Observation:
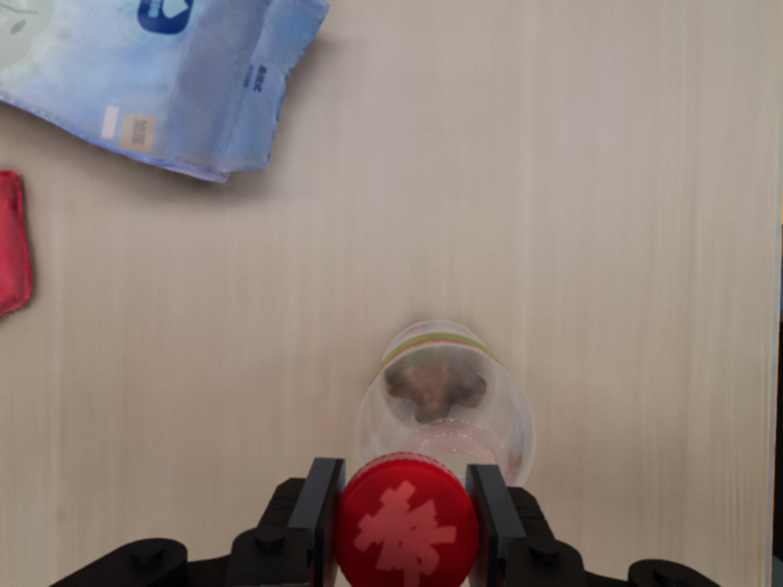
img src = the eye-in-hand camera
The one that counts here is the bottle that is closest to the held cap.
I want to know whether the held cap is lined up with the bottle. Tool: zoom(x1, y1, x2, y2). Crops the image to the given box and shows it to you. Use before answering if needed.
zoom(280, 287, 580, 587)
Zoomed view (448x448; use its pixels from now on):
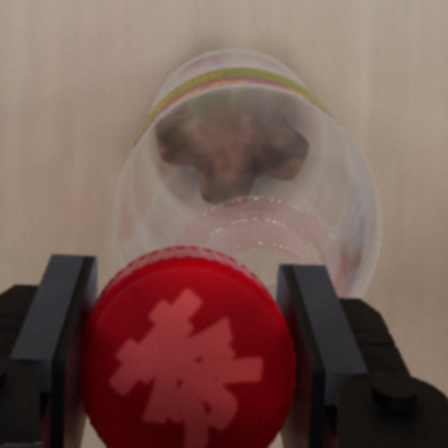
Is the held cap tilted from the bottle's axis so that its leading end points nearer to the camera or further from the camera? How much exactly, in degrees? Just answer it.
10° further
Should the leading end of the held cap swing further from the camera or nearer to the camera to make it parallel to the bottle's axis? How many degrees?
10° nearer
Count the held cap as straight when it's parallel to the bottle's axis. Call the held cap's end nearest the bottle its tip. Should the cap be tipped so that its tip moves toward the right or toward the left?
Its tip should move toward the right.
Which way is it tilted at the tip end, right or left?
left
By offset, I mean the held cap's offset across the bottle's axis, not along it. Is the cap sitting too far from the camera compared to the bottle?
No
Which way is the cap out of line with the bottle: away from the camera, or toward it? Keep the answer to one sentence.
It is out of line toward the camera.
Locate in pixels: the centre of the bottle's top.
(261, 318)
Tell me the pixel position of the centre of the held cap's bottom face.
(185, 348)
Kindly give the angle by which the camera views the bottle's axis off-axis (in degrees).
19
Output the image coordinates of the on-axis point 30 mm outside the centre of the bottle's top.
(270, 395)
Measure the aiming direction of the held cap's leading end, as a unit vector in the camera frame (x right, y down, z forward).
[0.01, 0.15, 0.99]
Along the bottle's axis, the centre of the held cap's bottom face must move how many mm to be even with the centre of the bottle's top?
15.0 mm
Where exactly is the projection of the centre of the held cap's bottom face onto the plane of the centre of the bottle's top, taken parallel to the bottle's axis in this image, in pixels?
(188, 314)
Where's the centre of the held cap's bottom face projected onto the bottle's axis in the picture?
(265, 352)
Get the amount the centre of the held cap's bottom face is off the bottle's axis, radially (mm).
11.6
